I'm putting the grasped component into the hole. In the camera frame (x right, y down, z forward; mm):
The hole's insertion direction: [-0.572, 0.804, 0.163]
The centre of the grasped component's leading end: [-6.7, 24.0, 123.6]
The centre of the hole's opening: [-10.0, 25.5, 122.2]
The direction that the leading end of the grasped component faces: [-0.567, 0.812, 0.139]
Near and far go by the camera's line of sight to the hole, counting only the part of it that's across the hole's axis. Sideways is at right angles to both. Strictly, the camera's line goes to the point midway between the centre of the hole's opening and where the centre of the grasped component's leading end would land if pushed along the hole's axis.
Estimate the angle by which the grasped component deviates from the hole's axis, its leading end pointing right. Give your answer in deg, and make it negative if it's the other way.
1
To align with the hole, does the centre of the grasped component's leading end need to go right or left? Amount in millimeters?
Left, 1.7 mm
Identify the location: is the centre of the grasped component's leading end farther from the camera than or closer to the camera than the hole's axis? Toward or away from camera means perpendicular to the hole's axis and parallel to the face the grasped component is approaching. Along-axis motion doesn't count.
Farther
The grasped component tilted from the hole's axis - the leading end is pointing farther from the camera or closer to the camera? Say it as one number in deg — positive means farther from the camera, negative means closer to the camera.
-1
